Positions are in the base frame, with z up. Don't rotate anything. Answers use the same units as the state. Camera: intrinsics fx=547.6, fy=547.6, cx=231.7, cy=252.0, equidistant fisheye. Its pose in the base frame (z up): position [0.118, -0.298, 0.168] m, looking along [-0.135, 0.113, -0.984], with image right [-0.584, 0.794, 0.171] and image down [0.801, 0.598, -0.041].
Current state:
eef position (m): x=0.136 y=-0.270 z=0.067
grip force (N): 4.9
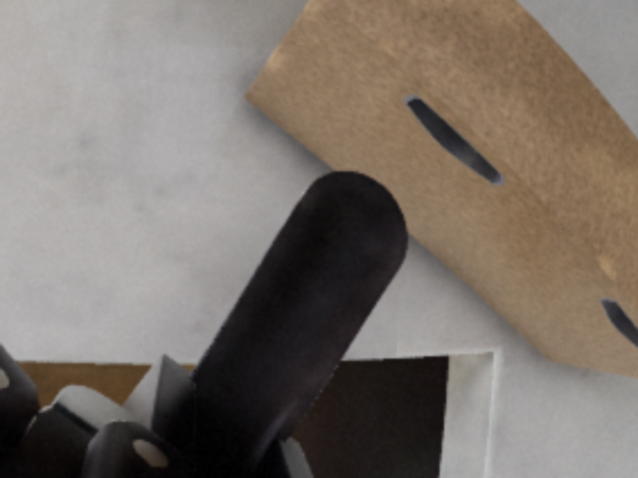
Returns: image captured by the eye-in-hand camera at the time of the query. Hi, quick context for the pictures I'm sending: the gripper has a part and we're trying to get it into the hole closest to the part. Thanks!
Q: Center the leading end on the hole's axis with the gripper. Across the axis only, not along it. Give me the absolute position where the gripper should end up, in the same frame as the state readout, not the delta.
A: x=0.136 y=-0.260 z=0.065
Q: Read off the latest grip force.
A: 4.9 N
